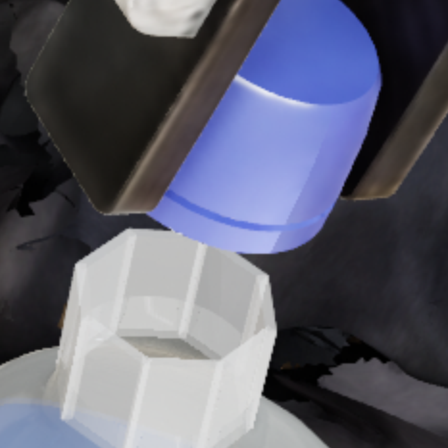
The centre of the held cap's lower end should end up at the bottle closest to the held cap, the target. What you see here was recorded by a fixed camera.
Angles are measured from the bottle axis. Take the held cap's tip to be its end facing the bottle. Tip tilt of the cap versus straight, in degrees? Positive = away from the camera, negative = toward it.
-3.9°

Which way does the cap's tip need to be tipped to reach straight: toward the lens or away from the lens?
Away from the lens, by 3.9°.

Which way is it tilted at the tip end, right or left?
left

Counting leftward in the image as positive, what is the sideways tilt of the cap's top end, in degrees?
-13.5°

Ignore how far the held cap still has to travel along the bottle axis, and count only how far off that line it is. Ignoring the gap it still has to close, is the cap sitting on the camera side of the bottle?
Yes
